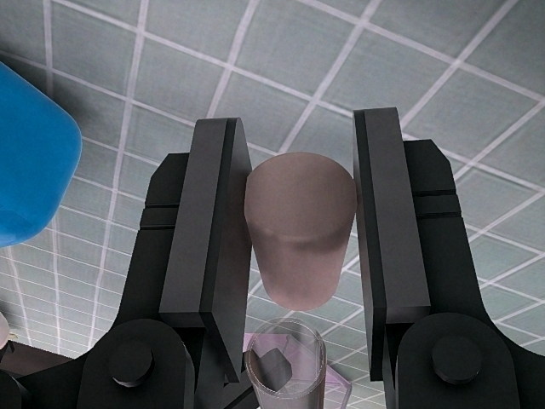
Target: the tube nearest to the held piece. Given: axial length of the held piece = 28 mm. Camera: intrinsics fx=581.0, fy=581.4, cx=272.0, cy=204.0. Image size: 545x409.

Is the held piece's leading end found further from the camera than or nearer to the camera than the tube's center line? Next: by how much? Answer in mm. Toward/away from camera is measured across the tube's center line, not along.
further, 8.4 mm
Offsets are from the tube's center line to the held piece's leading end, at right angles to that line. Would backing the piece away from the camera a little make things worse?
Yes
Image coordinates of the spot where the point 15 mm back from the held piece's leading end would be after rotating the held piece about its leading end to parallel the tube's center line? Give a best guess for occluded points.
(299, 245)
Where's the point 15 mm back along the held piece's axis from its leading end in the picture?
(299, 235)
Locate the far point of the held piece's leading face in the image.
(297, 247)
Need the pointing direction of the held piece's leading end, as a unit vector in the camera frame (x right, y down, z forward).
[0.05, 0.63, 0.78]
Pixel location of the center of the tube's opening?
(286, 355)
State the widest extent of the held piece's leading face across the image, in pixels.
76 px
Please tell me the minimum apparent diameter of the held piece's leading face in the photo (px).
65 px
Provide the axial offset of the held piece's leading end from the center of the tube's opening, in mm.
23.7 mm
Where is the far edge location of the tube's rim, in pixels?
(283, 320)
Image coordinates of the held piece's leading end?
(300, 278)
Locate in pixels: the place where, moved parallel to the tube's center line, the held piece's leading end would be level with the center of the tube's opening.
(302, 319)
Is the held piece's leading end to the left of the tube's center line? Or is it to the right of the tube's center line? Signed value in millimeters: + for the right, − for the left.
+4.4
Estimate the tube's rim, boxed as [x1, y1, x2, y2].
[249, 320, 322, 392]
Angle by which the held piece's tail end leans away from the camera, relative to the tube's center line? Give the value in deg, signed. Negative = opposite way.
+7
